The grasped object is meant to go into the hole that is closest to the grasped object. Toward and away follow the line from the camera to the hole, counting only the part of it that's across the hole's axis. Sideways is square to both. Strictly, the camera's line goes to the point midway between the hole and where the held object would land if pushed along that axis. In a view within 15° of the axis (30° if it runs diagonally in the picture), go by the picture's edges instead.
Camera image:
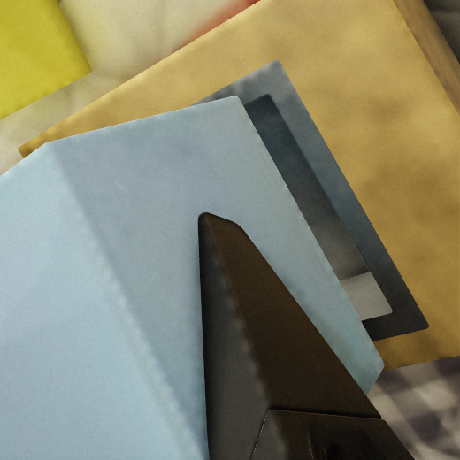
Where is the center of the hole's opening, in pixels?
(227, 242)
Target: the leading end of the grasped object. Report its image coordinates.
(200, 274)
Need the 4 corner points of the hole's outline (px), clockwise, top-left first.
(86, 185), (267, 92), (397, 311), (195, 363)
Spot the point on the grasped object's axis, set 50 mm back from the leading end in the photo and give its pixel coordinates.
(55, 370)
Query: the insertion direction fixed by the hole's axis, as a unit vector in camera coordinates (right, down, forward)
[0.45, -0.32, 0.83]
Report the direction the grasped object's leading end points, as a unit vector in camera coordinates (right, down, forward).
[0.58, -0.13, 0.80]
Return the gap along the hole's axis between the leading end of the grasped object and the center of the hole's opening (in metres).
0.024 m
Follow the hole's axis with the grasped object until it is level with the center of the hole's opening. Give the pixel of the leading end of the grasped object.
(233, 226)
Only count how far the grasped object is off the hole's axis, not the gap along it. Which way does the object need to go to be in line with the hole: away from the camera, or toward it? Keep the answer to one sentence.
It needs to go away from the camera.
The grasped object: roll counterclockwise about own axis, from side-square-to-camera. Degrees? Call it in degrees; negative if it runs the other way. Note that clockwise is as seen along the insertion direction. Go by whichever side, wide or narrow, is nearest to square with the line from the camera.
-7
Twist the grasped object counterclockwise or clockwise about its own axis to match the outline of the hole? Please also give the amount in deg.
Clockwise, 5°
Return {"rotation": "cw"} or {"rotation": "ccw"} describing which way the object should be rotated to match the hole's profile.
{"rotation": "cw"}
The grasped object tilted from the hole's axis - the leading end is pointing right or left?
Right
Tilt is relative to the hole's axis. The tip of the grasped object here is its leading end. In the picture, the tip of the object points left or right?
right
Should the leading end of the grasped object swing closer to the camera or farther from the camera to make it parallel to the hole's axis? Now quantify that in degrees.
Closer, 5°
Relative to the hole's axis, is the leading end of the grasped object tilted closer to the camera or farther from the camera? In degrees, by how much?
Farther, 5°
